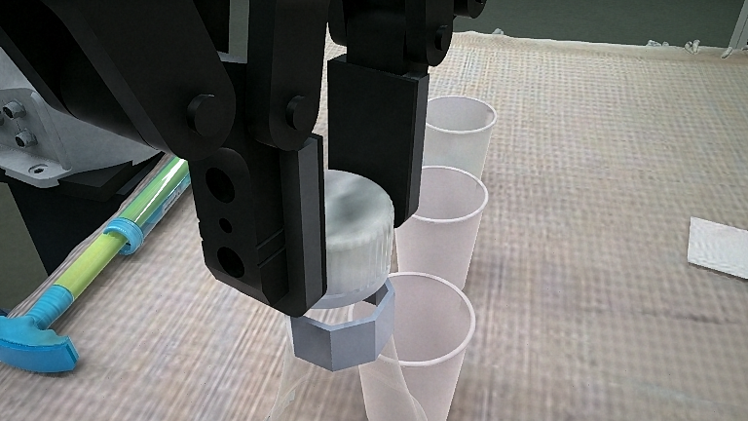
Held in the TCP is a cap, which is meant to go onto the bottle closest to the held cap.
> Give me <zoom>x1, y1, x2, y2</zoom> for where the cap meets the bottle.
<zoom>220, 170, 440, 390</zoom>
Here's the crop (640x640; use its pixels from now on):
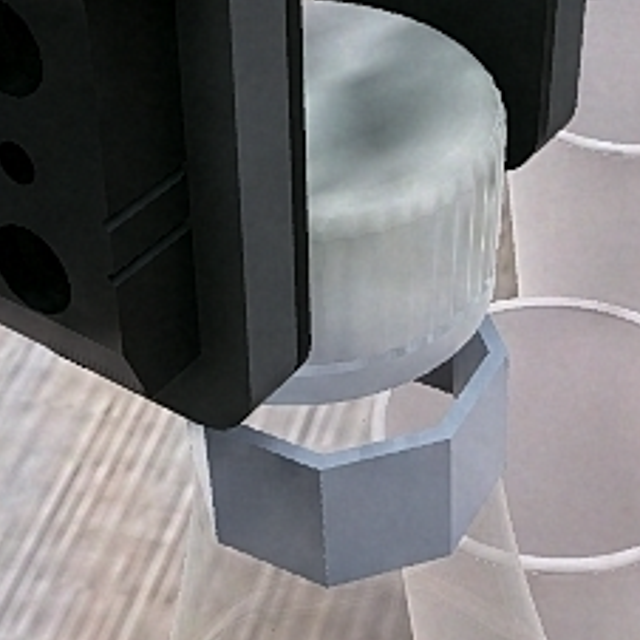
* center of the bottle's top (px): [340, 344]
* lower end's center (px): [298, 272]
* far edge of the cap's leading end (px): [292, 161]
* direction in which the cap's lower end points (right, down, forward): [-0.04, 0.84, 0.55]
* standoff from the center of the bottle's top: 3.7 mm
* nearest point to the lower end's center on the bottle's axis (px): [338, 309]
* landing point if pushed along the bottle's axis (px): [300, 307]
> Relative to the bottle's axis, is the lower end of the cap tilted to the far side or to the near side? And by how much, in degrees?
3° to the near side
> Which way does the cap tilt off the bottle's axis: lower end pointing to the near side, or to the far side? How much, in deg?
3° to the near side
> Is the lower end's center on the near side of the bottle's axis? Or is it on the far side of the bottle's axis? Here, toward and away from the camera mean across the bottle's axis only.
far side
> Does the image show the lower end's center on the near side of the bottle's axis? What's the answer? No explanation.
no
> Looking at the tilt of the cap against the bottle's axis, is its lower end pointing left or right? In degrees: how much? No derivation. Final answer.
3° left
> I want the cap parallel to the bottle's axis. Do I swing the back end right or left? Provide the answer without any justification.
left
